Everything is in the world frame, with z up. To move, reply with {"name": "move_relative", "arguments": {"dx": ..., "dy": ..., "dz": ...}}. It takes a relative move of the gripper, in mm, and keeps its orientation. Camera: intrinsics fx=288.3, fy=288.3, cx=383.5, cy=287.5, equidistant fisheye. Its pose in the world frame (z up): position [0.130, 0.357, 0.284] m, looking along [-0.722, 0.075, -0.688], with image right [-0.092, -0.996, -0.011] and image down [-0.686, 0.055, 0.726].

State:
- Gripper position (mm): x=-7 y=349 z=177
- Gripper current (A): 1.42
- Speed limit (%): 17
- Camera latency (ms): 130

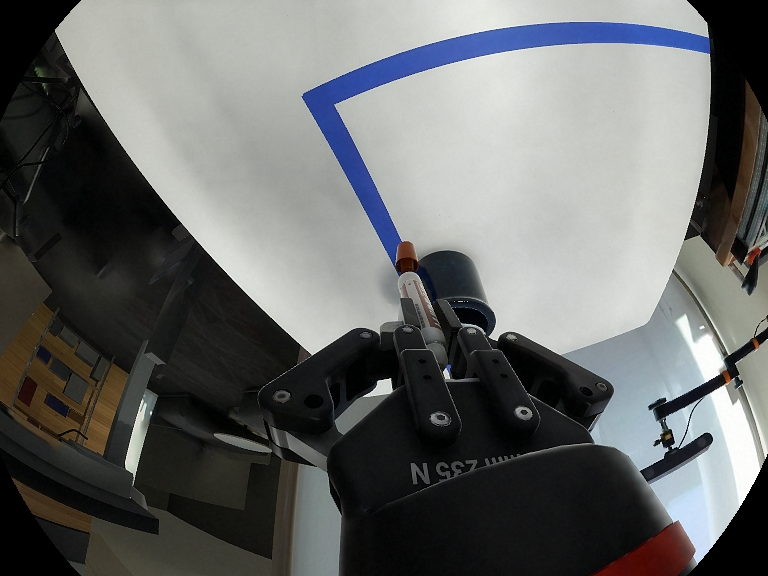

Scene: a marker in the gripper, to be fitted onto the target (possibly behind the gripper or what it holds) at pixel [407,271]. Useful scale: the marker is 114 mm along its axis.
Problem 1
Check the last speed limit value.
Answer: 17%
